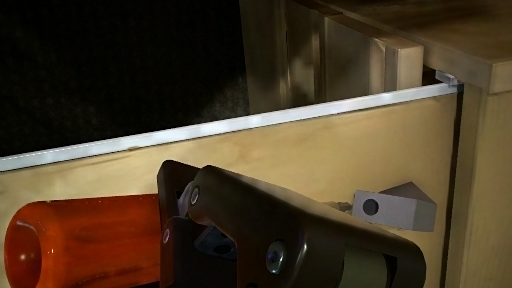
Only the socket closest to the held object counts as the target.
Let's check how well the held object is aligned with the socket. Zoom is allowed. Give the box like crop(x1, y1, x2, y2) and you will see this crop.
crop(290, 160, 390, 260)
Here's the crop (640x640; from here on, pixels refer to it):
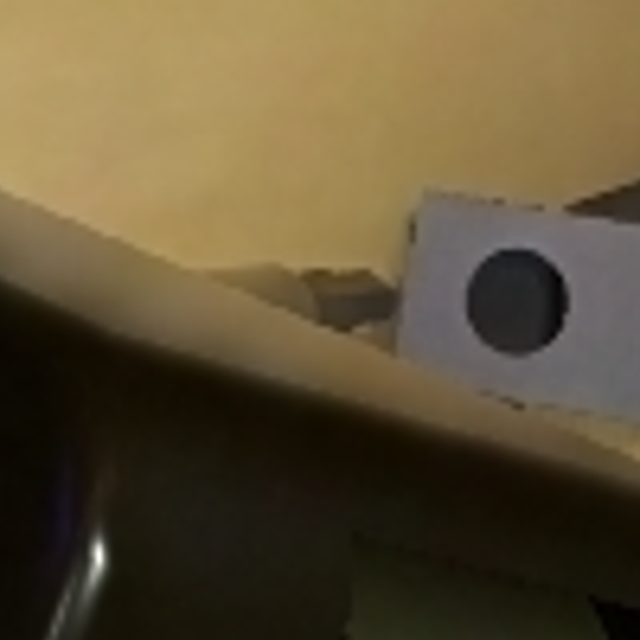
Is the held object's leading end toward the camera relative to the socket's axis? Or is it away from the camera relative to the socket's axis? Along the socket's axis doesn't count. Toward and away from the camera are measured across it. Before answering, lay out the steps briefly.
Leading end at (390, 296), socket at (516, 301)
Gap along the axis ≈ 11.4 mm
Pushed straight in, it lands at (438, 304)
Its miss has a component of 76.5 px away from the camera
Scale that way ≈ 10.26 px/mm
Offset = 76.5 / 10.26 = 7.5 mm
=> Away
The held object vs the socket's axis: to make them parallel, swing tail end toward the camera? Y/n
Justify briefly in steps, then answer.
Leading end at (390, 296)
10 mm back along its center line: (338, 304)
If it were straight, that would be at (346, 289)
The difference has a component of 6.5 px away from the camera
At about 10.55 px/mm, that's 6.5 / 10.55 = 0.6 mm
Its tail end leans asin(0.6 / 10) = 3° that way, so its leading end points toward the camera
=> Yes
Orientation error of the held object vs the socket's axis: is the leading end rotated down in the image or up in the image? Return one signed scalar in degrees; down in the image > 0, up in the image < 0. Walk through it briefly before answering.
Leading end at (390, 296)
10 mm back along its center line: (338, 304)
If it were straight, that would be at (346, 289)
The difference has a component of 16.6 px down in the image
At about 11.36 px/mm, that's 16.6 / 11.36 = 1.5 mm
Its tail end leans asin(1.5 / 10) = 9° that way, so its leading end points up in the image
=> -9
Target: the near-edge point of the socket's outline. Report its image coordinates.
(567, 310)
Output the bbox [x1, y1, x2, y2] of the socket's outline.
[465, 248, 567, 355]
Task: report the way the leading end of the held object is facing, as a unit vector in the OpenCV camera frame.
[0.62, 0.03, 0.78]
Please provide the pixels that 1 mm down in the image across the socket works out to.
10.8
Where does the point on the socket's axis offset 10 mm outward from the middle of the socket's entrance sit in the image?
(476, 295)
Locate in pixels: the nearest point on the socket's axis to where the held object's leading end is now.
(470, 294)
